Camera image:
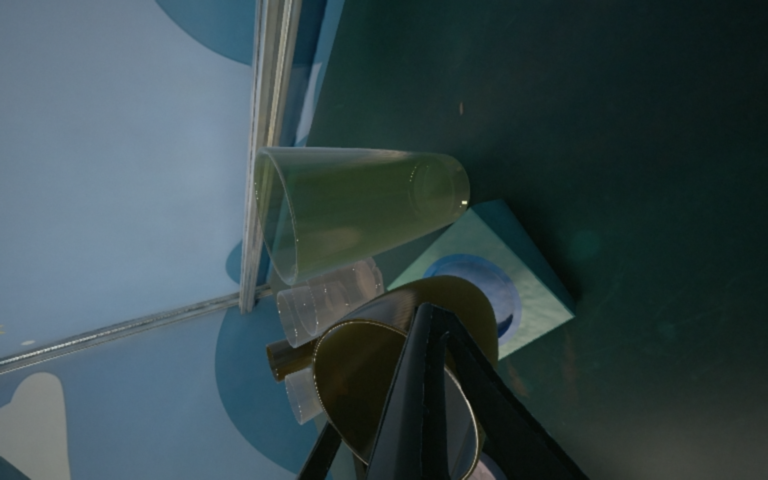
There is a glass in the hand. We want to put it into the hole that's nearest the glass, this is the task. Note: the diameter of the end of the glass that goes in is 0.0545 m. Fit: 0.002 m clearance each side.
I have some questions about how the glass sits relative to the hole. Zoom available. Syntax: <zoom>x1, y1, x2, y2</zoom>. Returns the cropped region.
<zoom>320, 190, 610, 480</zoom>
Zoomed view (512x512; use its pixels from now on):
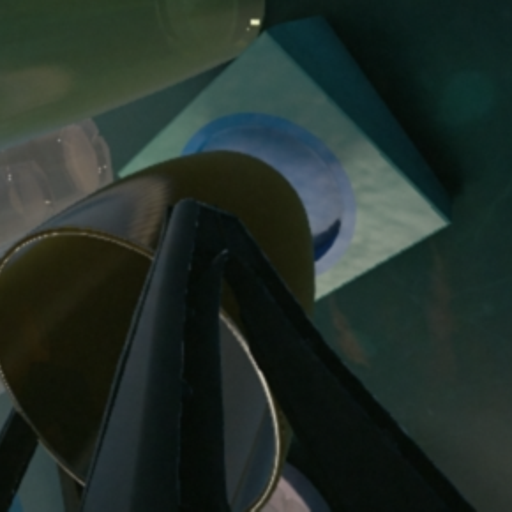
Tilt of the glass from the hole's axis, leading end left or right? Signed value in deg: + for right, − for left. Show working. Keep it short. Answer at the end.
Leading end at [235, 217]
50 mm back along its center line: [171, 303]
If it were straight, that would be at [171, 299]
The difference has a component of 0.4 px right
At about 3.76 px/mm, that's 0.4 / 3.76 = 0.1 mm
Its rear end leans asin(0.1 / 50) = 0° that way
Answer: 0
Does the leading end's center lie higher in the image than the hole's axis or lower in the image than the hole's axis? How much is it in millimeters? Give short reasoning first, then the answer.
Leading end at [235, 217], hole at [258, 200]
Gap along the axis ≈ 27.0 mm
Pushed straight in, it lands at [259, 186]
Its miss has a component of 13.6 px up in the image
Scale that way ≈ 2.47 px/mm
Offset = 13.6 / 2.47 = 5.5 mm
Answer: higher, 5.5 mm
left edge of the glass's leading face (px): [168, 200]
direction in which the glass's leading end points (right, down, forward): [0.51, -0.26, 0.82]
